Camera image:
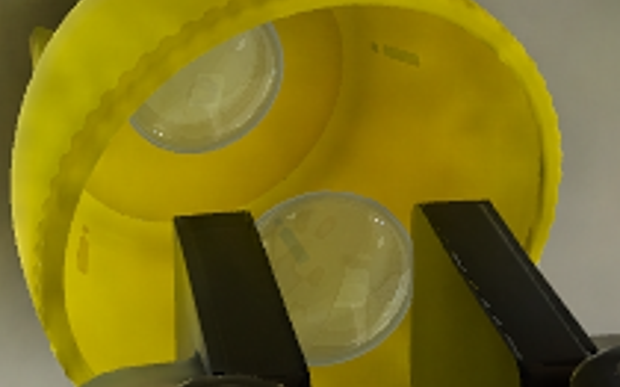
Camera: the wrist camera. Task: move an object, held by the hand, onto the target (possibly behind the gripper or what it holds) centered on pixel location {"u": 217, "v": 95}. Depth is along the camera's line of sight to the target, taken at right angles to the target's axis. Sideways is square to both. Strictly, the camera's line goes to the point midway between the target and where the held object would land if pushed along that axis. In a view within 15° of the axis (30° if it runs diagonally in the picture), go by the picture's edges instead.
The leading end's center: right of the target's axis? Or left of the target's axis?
Left

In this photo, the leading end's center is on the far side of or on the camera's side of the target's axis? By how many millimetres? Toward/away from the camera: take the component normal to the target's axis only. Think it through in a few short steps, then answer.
Leading end at [316, 264], target at [217, 95]
Gap along the axis ≈ 31.1 mm
Pushed straight on, it lands at [208, 116]
Its miss has a component of 11.6 px away from the camera
Scale that way ≈ 7.14 px/mm
Offset = 11.6 / 7.14 = 1.6 mm
So: Far side, 1.6 mm

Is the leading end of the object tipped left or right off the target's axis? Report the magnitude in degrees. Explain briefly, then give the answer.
Leading end at [316, 264]
10 mm back along its center line: [336, 327]
If it were straight, that would be at [358, 321]
The difference has a component of 22.0 px left
At about 10.56 px/mm, that's 22.0 / 10.56 = 2.1 mm
Its back end leans asin(2.1 / 10) = 12° that way, so its leading end points right
So: Right, 12 degrees

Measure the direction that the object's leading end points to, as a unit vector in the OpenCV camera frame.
[-0.08, -0.56, 0.82]

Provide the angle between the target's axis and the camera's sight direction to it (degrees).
36 degrees

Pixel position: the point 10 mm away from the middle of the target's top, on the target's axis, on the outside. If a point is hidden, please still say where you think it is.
[249, 137]

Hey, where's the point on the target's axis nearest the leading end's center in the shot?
[328, 240]
